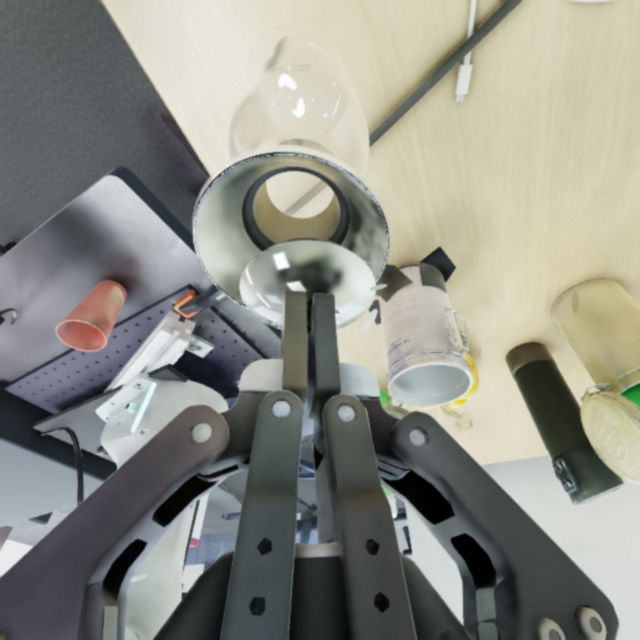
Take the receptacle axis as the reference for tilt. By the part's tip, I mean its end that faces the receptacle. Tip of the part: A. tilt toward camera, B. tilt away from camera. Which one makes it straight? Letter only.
B
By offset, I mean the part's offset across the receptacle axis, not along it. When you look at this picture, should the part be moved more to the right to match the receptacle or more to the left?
left
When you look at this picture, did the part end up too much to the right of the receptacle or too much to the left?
right
